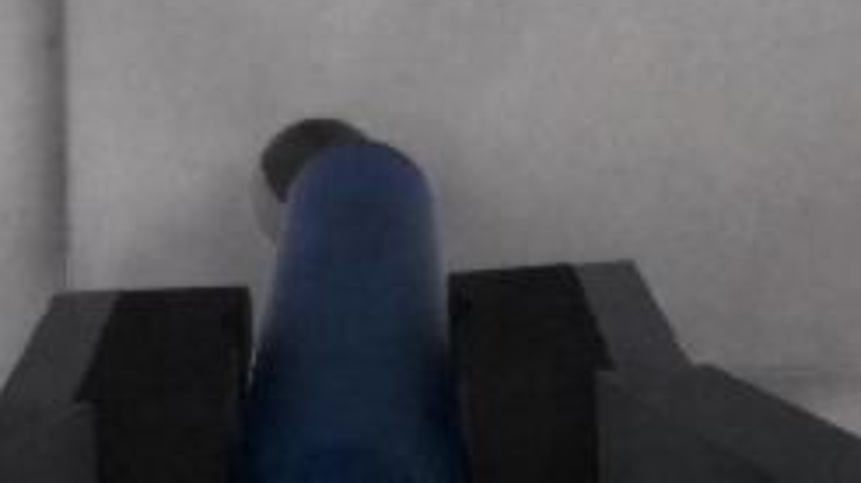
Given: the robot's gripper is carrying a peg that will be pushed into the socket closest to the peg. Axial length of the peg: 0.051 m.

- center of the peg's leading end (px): (360, 212)
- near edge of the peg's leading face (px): (370, 137)
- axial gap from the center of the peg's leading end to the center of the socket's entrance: 19 mm
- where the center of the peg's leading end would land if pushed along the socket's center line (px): (364, 157)
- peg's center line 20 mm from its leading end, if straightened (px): (354, 294)

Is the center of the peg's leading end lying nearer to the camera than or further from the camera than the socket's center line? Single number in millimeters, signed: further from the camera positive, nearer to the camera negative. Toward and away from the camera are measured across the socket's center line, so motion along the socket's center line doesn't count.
-5

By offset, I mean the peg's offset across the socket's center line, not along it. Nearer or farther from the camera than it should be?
nearer

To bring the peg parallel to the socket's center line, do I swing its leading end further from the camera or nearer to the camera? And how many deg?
4° further

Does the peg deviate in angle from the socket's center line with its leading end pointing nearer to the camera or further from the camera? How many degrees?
4° nearer
